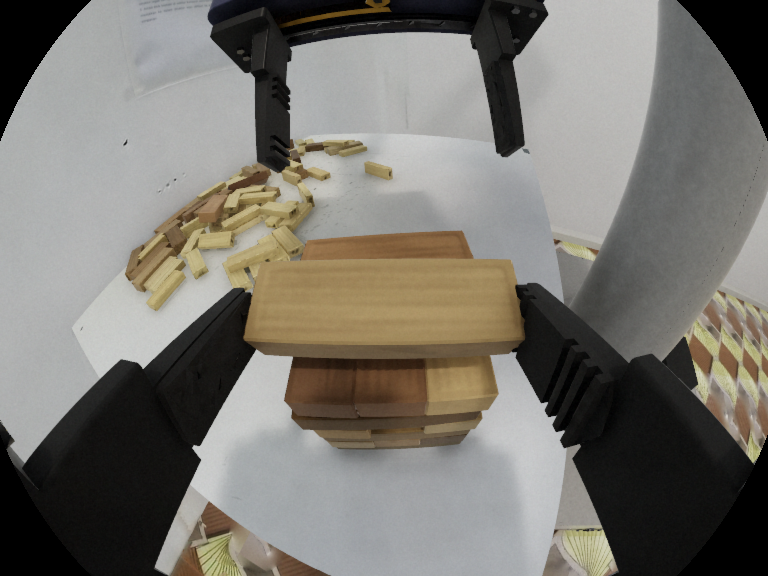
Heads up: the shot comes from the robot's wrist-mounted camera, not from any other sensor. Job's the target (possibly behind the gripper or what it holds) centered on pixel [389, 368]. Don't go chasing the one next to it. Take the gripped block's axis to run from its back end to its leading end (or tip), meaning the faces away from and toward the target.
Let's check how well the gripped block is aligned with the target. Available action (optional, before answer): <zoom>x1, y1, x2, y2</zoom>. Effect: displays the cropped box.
<zoom>150, 110, 520, 480</zoom>
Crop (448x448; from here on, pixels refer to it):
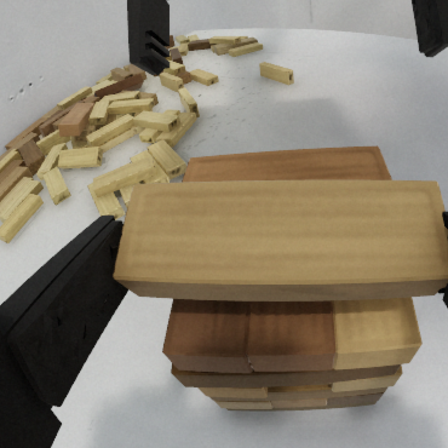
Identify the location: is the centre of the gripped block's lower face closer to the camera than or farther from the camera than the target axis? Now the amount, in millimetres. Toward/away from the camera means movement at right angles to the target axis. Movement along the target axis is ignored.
Farther, 4.5 mm
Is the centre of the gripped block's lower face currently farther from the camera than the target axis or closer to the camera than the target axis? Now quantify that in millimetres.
Farther, 4.5 mm
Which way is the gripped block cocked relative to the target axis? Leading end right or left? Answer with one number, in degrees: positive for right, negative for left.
-1
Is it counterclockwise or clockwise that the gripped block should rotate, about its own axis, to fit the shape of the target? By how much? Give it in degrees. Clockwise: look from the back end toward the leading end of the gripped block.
Counterclockwise, 1°
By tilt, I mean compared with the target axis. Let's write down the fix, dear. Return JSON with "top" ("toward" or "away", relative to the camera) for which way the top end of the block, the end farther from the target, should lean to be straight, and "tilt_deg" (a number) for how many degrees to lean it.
{"top": "away", "tilt_deg": 17}
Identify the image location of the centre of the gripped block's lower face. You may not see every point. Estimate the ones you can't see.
(285, 253)
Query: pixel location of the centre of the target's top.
(290, 313)
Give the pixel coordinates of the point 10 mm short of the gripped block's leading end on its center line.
(284, 234)
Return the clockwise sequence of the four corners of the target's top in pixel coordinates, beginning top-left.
(249, 279), (330, 275), (338, 352), (244, 355)
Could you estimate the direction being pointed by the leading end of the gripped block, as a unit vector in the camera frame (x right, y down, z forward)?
[0.03, 0.48, 0.88]
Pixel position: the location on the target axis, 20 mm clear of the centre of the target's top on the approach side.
(285, 267)
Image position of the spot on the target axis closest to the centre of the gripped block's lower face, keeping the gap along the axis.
(285, 270)
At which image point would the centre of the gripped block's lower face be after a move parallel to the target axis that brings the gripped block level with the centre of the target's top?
(290, 298)
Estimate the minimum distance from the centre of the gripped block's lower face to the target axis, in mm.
4.5 mm
